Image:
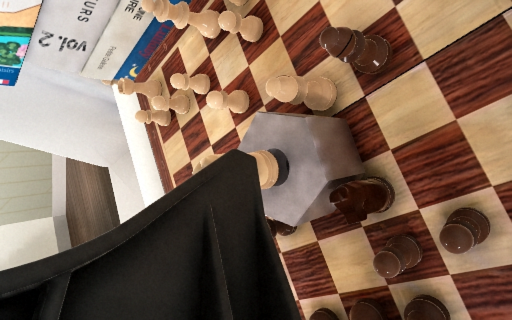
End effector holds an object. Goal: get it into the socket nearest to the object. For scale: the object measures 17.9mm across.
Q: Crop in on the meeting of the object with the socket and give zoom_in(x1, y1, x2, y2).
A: zoom_in(230, 130, 330, 230)
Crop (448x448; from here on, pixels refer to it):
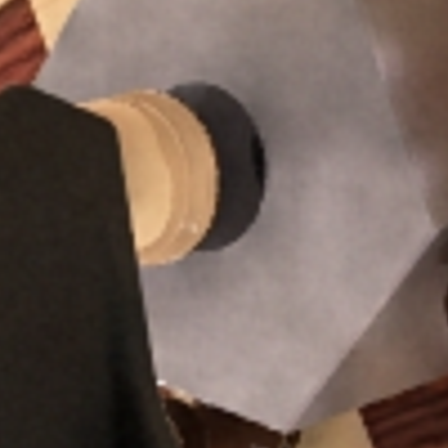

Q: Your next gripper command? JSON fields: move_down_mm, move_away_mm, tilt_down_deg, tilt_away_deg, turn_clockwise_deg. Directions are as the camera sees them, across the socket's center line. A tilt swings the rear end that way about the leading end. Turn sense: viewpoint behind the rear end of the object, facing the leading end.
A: {"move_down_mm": -0.4, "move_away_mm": 1.8, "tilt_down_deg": 0, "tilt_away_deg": -1, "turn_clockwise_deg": 0}
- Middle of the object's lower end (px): (154, 176)
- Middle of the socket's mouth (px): (198, 166)
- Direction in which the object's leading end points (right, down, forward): [0.69, -0.06, 0.72]
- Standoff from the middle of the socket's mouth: 0.92 cm
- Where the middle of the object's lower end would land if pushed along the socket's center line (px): (211, 169)
